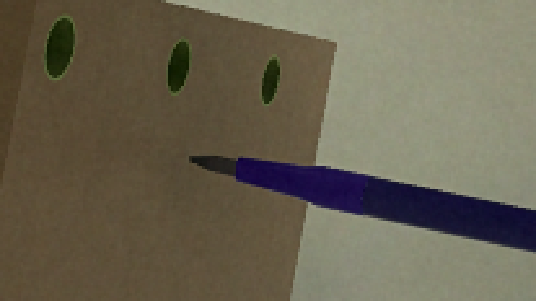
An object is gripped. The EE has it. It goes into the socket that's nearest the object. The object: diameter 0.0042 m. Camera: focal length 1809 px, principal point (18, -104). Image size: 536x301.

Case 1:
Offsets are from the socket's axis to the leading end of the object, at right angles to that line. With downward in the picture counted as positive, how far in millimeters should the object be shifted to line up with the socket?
-9.3 mm
